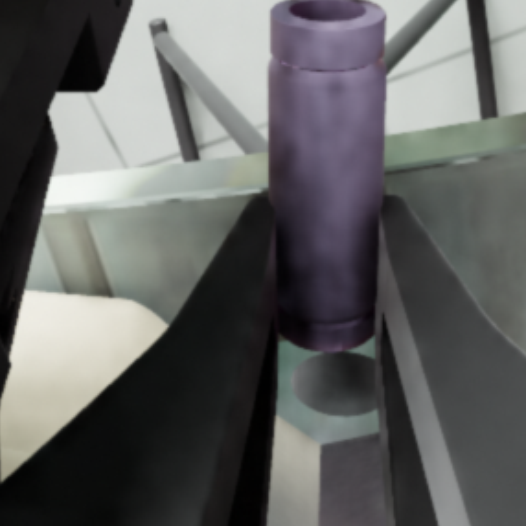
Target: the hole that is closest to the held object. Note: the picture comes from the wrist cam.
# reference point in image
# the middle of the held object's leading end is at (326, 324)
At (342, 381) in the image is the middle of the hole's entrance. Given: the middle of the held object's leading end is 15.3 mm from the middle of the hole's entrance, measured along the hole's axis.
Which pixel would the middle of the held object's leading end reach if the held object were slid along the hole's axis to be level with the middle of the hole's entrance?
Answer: (324, 404)
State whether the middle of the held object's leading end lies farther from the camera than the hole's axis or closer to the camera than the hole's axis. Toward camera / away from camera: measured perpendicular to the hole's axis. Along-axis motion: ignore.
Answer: Closer
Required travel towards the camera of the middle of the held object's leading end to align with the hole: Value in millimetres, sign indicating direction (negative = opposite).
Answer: -5.0
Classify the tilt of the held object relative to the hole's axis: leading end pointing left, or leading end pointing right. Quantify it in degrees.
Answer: 0°
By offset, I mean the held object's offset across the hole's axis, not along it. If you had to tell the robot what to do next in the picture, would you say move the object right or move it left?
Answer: I'd say move it right.
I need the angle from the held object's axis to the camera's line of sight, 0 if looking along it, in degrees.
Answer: 52°
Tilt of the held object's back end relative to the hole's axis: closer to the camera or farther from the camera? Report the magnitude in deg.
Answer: Farther, 1°
